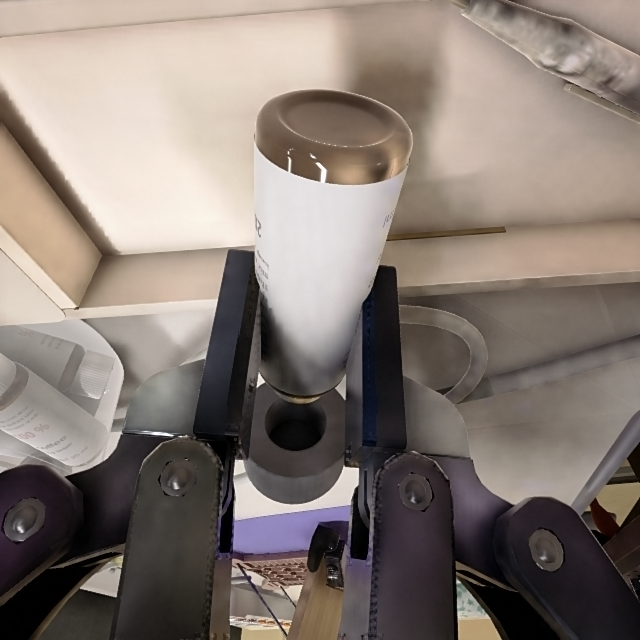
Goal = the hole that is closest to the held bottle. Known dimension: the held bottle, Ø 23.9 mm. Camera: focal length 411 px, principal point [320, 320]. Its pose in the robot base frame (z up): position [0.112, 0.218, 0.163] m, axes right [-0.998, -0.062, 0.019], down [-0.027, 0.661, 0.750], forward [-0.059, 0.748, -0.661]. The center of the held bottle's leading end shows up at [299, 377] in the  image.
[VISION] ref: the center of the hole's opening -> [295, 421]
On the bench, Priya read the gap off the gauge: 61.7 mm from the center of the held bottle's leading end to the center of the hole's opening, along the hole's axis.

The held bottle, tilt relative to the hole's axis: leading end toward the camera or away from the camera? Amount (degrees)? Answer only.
1° away
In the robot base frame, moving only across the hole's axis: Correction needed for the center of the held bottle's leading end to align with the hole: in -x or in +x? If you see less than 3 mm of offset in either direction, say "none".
none
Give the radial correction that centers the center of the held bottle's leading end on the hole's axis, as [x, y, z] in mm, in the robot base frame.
[0.3, 0.0, -19.2]
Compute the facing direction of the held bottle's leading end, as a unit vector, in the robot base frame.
[0.05, 1.00, -0.01]
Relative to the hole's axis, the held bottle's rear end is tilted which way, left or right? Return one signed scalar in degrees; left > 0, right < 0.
-3
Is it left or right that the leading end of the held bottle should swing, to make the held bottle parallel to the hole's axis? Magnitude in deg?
3° right
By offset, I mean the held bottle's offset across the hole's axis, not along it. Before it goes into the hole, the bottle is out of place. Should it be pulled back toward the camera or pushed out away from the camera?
Pushed out
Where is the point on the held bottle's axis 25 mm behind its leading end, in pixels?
[307, 318]
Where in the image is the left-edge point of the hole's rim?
[264, 420]
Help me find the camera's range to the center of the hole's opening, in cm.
17.7 cm
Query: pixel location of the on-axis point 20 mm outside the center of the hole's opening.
[296, 396]
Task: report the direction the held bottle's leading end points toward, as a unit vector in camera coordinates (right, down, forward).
[-0.11, 0.65, 0.75]
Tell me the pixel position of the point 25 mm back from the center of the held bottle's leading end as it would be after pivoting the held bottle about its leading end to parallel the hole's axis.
[302, 316]
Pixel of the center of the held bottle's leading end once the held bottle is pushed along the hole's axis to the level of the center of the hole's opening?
[295, 466]
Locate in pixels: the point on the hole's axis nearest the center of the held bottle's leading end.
[299, 324]
